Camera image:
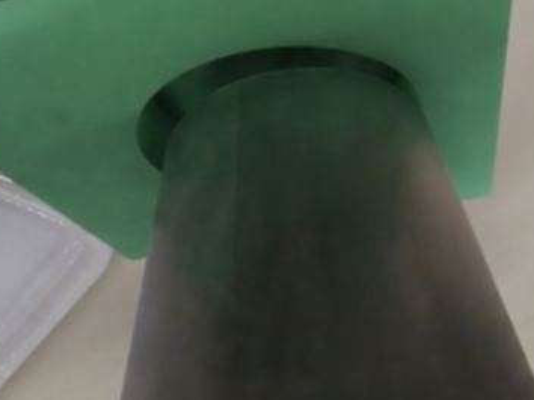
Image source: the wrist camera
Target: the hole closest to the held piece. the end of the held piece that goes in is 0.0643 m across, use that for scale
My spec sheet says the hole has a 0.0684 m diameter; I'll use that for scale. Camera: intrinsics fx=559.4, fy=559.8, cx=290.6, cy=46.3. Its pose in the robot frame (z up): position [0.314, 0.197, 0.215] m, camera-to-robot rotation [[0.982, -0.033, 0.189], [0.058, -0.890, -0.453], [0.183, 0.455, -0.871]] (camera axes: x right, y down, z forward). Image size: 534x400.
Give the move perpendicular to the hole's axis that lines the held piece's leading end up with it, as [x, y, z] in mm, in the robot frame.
[-3.7, -0.5, -0.4]
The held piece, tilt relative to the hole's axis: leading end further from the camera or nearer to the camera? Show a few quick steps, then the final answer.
Leading end at (298, 145)
30 mm back along its center line: (311, 271)
If it were straight, that would be at (312, 274)
The difference has a component of 2.9 px nearer to the camera
At about 1.54 px/mm, that's 2.9 / 1.54 = 1.9 mm
Its tail end leans asin(1.9 / 30) = 4° that way, so its leading end points further from the camera
Final answer: Further
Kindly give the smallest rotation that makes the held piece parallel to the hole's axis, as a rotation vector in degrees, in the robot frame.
[3, 1, 1]
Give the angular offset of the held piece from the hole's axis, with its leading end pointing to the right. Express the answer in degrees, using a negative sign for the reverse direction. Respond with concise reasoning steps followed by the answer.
Leading end at (298, 145)
30 mm back along its center line: (311, 271)
If it were straight, that would be at (312, 274)
The difference has a component of 0.8 px to the left
At about 4.89 px/mm, that's 0.8 / 4.89 = 0.2 mm
Its tail end leans asin(0.2 / 30) = 0° that way
Final answer: 0
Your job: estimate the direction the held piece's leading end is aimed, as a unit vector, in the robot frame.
[0.07, 0.34, -0.94]
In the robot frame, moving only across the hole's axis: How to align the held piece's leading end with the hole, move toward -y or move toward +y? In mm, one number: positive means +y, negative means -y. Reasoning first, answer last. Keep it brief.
Move to the right ≈ -3.7 mm, along [0.98, 0.14, 0.12]
Move further from the camera ≈ 0.0 mm, along [0.17, -0.91, -0.38]
y: -3.7 × 0.14 + 0.0 × -0.91 = -0.5 mm
Final answer: -0.5
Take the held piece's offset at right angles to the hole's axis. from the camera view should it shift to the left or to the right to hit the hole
to the left
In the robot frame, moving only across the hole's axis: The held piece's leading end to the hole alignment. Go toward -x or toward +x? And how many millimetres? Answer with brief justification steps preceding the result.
Move to the right ≈ -3.7 mm, along [0.98, 0.14, 0.12]
Move further from the camera ≈ 0.0 mm, along [0.17, -0.91, -0.38]
x: -3.7 × 0.98 + 0.0 × 0.17 = -3.6 mm
Final answer: 3.6 mm -x
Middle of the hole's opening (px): (281, 135)
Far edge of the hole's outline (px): (289, 195)
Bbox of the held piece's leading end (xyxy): [170, 63, 422, 205]
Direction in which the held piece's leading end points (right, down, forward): [-0.08, -0.73, 0.68]
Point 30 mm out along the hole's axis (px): (293, 261)
